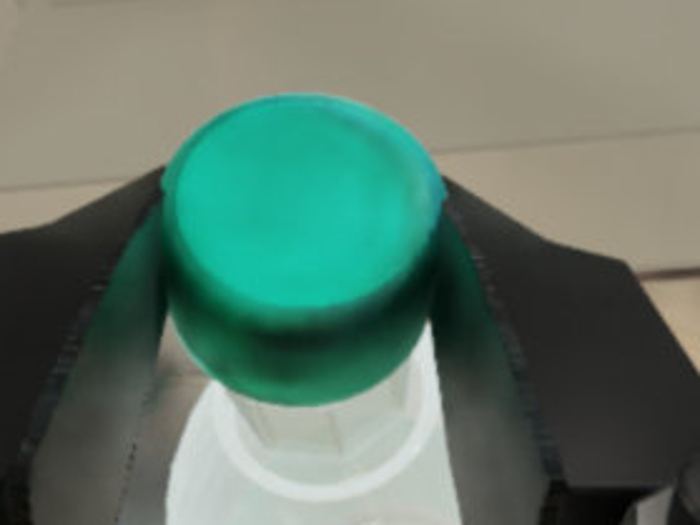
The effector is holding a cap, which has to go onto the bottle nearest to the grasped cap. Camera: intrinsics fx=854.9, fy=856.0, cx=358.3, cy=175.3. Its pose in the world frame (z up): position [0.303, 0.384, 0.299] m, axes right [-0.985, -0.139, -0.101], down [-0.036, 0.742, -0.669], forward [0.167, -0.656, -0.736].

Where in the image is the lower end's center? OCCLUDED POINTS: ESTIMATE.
[301, 282]

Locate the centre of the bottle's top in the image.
[307, 320]

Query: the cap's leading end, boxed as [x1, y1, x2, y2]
[167, 178, 431, 408]

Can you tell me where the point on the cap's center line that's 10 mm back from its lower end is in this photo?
[303, 236]

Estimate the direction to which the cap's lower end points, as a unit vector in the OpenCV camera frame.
[-0.07, 0.60, 0.79]

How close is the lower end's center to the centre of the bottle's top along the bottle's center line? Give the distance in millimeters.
7.9 mm

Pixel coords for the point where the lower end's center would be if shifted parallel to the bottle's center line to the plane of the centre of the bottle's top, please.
[310, 319]

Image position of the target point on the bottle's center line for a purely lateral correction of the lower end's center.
[298, 284]

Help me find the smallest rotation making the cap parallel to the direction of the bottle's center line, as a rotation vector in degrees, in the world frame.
[4, 11, 0]

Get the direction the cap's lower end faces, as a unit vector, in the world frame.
[0.18, -0.06, -0.98]

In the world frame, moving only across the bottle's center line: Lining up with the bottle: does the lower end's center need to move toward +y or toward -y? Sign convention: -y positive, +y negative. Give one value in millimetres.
-0.2

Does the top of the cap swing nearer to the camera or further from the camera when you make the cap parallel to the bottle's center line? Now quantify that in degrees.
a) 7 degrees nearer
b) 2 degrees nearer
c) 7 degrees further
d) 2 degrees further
c

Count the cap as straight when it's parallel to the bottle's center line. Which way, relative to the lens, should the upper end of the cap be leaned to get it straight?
Away from the lens

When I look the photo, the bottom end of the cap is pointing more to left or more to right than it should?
left

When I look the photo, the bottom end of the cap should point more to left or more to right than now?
right

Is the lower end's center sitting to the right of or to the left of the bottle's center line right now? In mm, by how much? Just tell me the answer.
0.4 mm right

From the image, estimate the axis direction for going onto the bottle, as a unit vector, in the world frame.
[0.00, 0.00, -1.00]
